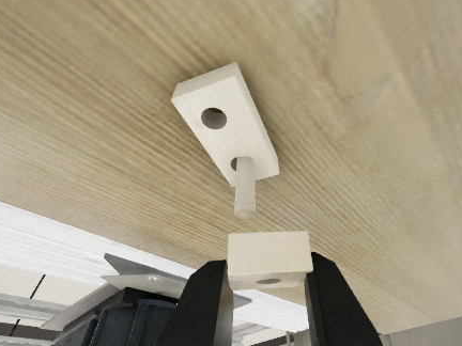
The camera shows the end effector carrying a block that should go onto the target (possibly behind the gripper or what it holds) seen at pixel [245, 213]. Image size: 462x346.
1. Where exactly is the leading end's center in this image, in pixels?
(266, 244)
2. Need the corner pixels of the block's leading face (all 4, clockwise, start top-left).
(227, 232), (308, 229), (295, 252), (230, 255)
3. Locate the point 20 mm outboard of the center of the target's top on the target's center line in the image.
(244, 255)
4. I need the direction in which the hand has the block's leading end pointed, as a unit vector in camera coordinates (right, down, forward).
[-0.08, -0.85, 0.53]
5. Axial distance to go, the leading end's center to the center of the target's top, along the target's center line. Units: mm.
13 mm
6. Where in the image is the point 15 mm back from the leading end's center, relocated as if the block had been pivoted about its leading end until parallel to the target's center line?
(267, 279)
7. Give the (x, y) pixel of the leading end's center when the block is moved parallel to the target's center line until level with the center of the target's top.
(264, 217)
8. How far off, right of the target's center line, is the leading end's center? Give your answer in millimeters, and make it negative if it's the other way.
9
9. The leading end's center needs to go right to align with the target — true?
No
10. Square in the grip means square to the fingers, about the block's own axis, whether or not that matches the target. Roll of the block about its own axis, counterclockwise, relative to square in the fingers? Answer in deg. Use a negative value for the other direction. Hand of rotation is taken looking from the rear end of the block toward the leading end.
-9
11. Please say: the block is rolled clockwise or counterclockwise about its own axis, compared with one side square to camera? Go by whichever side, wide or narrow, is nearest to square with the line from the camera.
Clockwise
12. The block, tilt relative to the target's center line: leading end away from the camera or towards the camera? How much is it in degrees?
Towards, 11 degrees
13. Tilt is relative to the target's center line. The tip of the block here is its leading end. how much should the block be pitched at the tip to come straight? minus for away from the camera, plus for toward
-11°
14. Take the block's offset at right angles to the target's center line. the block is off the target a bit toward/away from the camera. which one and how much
away, 3 mm
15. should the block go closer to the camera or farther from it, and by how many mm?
closer to the camera, 3 mm
